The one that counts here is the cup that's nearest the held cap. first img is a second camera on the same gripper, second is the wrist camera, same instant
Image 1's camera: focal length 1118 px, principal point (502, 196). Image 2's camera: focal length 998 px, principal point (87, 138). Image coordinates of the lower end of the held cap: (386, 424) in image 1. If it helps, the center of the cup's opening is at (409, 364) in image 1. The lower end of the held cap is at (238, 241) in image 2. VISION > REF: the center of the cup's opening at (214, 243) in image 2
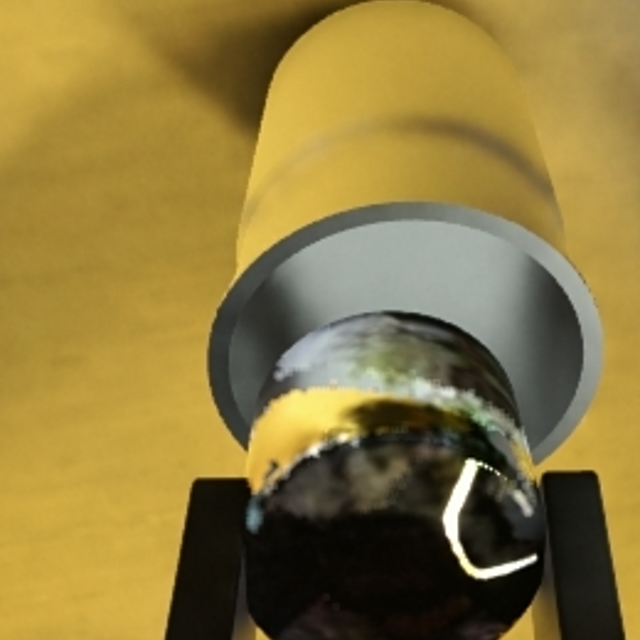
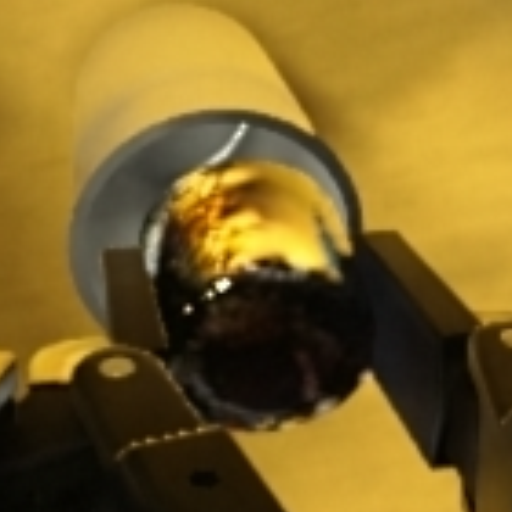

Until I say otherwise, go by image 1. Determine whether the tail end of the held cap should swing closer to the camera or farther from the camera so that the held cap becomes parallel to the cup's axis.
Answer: Farther

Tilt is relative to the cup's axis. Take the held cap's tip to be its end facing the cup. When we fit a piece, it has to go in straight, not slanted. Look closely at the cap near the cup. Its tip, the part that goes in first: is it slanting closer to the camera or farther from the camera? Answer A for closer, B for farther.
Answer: B

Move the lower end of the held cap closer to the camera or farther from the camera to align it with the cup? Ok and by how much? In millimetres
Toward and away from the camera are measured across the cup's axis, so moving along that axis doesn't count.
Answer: 4 mm closer

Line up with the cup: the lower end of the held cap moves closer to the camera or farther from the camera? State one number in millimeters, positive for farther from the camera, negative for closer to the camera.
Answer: -4

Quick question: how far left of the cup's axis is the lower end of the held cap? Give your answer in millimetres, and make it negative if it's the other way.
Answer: +4

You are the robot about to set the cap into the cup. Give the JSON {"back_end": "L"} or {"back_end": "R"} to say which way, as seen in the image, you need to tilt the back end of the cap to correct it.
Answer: {"back_end": "L"}

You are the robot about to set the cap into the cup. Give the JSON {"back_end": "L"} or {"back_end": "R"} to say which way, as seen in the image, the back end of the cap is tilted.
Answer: {"back_end": "R"}

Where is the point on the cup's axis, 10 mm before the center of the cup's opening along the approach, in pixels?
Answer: (411, 411)

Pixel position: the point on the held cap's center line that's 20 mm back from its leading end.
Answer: (392, 515)

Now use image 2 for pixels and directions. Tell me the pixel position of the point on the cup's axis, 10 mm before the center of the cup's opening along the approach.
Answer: (222, 269)

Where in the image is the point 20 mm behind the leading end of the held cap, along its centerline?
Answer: (254, 314)

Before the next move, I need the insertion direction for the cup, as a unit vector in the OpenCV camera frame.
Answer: [-0.02, -0.39, 0.92]

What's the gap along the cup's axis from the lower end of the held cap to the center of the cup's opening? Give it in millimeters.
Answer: 8 mm

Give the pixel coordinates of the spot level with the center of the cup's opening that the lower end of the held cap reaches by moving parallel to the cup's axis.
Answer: (232, 222)

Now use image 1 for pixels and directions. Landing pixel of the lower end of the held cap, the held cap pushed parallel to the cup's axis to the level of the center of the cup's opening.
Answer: (386, 388)
